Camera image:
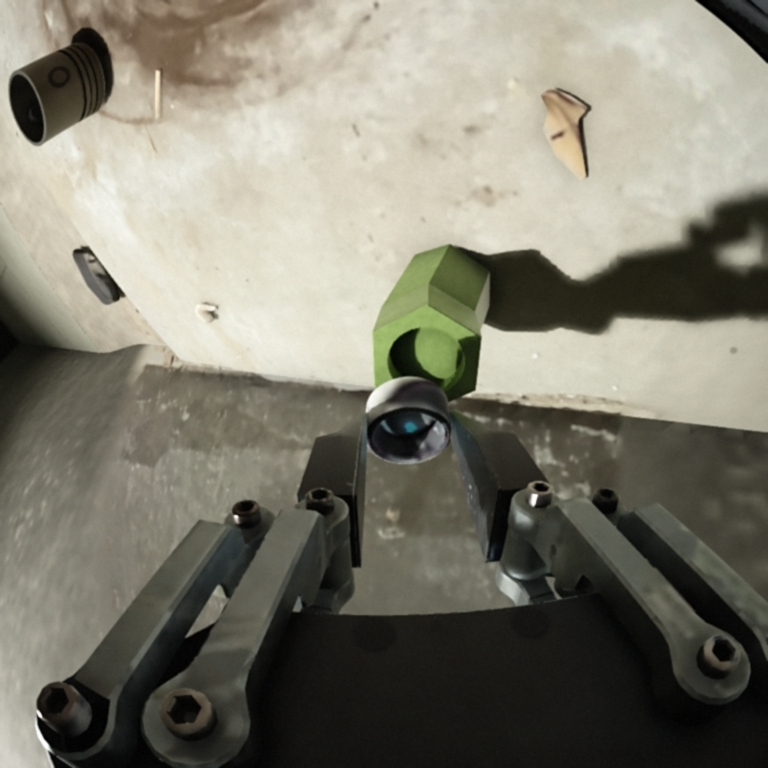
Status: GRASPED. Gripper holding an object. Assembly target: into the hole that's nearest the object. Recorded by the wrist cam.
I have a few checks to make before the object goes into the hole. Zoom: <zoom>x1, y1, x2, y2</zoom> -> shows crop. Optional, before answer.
<zoom>340, 270, 530, 460</zoom>
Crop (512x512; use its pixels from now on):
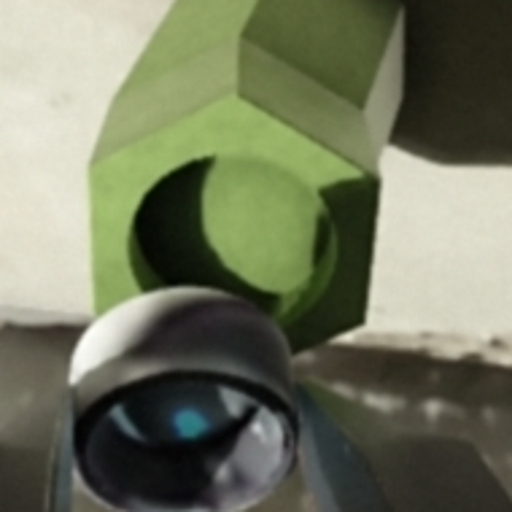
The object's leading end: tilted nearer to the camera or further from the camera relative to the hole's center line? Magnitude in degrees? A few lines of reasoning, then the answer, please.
Leading end at [181, 367]
10 mm back along its center line: [185, 422]
If it were straight, that would be at [176, 411]
The difference has a component of 11.5 px further from the camera
At about 6.2 px/mm, that's 11.5 / 6.2 = 1.9 mm
Its rear end leans asin(1.9 / 10) = 11° that way, so its leading end points nearer to the camera
Answer: nearer, 11°
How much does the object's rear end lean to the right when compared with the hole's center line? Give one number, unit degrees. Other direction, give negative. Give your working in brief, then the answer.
Leading end at [181, 367]
10 mm back along its center line: [185, 422]
If it were straight, that would be at [176, 411]
The difference has a component of 9.8 px to the right
At about 7.78 px/mm, that's 9.8 / 7.78 = 1.3 mm
Its rear end leans asin(1.3 / 10) = 7° that way, so its leading end points to the left
Answer: 7
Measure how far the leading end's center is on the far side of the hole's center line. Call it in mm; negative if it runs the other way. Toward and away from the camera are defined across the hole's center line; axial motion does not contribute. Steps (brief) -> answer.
Leading end at [181, 367], hole at [231, 250]
Gap along the axis ≈ 17.6 mm
Pushed straight in, it lands at [188, 301]
Its miss has a component of 53.8 px further from the camera
Scale that way ≈ 5.91 px/mm
Offset = 53.8 / 5.91 = 9.1 mm
Answer: 9.1
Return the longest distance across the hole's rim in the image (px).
209 px
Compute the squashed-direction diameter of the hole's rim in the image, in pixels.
184 px
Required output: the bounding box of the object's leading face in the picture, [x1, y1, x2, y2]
[71, 283, 289, 438]
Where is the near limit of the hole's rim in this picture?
[239, 153]
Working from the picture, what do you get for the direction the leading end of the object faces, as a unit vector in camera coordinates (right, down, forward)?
[-0.01, -0.67, 0.74]
